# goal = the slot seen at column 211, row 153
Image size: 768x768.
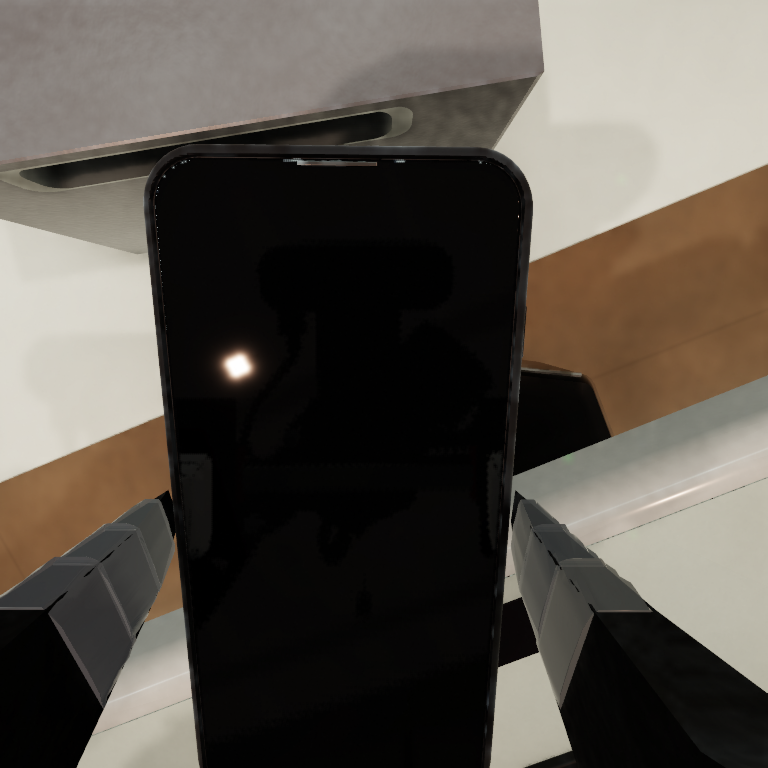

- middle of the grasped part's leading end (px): (339, 149)
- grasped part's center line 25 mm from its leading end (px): (340, 273)
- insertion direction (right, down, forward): [-0.15, -0.98, -0.15]
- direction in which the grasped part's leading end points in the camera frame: [0.01, -0.98, -0.20]
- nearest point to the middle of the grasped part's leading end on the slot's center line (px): (217, 183)
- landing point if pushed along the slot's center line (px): (334, 115)
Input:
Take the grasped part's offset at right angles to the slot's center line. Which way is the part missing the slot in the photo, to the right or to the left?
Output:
It's missing it to the right.
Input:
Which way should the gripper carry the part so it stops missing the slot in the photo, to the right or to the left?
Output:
It should carry it to the left.
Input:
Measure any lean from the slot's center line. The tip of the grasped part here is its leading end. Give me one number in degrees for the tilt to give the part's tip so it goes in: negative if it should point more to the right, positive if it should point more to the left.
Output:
+8°
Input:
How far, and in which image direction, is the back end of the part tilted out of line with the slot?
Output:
8° to the left
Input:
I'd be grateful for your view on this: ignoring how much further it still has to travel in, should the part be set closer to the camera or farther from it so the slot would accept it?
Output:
farther
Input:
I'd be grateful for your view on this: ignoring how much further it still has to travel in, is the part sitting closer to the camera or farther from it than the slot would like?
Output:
closer
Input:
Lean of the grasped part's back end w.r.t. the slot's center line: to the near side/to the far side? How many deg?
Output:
far side, 5°
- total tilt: 10°
